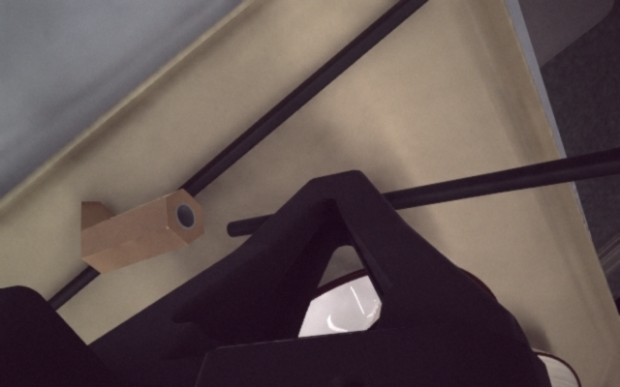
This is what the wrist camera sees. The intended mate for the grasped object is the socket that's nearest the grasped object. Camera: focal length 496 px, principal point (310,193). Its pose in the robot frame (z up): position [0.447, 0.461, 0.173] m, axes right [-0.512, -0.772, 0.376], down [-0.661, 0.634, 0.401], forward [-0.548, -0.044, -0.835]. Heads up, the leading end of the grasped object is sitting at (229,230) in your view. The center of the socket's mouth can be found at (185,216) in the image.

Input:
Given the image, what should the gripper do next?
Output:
Tilt the grasped object's tail end 8.3° toward the top of the picture and 8.2° to the near side, pivoting on its leading end. Move the grasped object 7.7 mm toward the top of the picture and 2.8 mm to the far side. Then slide it straight in.

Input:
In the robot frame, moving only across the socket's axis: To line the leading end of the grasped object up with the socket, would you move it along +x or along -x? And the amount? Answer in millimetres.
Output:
4.5 mm +x

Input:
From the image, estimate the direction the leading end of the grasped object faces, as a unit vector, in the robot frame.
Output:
[0.20, 0.83, -0.53]

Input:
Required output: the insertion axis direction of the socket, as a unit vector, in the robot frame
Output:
[0.00, 0.83, -0.56]

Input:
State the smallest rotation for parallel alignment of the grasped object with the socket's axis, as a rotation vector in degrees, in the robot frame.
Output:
[-2, 6, 10]

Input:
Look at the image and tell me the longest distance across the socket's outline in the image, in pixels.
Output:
23

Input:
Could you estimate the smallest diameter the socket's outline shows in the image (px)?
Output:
15

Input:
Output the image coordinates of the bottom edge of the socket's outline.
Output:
(189,227)

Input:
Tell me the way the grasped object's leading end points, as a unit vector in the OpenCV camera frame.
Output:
[-0.94, 0.18, 0.29]

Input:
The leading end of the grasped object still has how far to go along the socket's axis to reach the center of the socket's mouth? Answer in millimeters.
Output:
14.4 mm

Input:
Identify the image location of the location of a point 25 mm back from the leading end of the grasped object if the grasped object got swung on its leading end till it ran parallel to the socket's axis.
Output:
(308,202)

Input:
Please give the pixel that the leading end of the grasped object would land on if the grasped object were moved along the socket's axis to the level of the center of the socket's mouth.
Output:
(188,243)
